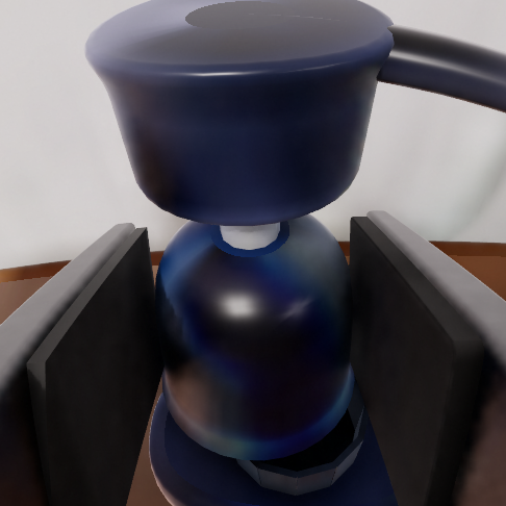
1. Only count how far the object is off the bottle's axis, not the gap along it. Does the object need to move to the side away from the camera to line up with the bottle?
No
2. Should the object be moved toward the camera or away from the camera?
toward the camera
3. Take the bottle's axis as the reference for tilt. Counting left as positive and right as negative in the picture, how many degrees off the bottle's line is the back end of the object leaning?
-2°
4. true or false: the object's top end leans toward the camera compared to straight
false
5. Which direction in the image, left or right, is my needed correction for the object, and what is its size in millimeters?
Right, 7.9 mm
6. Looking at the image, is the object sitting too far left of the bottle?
Yes
